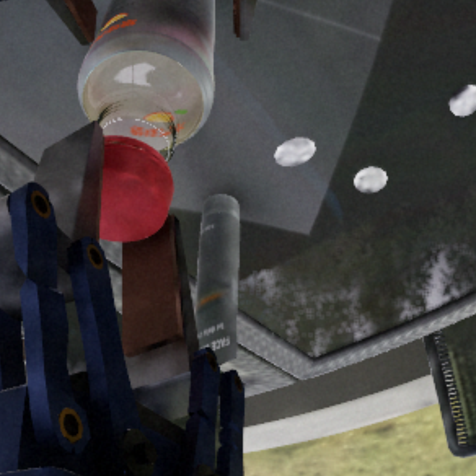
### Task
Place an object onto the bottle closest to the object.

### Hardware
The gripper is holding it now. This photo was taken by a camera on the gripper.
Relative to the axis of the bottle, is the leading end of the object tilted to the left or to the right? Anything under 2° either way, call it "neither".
neither
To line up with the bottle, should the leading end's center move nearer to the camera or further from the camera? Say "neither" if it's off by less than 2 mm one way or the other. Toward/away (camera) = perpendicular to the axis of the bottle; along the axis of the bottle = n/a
Nearer
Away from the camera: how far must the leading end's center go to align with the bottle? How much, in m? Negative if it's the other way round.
-0.003
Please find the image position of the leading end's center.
[120, 173]
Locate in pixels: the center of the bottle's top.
[132, 148]
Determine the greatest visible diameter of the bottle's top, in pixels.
79 px
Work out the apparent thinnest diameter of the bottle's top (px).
59 px
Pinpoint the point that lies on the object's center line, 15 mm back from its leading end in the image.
[113, 203]
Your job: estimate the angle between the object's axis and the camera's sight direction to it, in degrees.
45°
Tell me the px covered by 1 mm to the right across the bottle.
2.7
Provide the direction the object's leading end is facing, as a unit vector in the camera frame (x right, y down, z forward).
[0.12, -0.65, 0.75]
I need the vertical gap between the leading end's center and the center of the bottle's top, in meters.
0.011 m
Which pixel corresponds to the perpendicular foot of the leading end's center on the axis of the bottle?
[127, 169]
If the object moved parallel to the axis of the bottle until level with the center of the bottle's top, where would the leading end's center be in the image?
[125, 152]
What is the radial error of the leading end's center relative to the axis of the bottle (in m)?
0.003 m
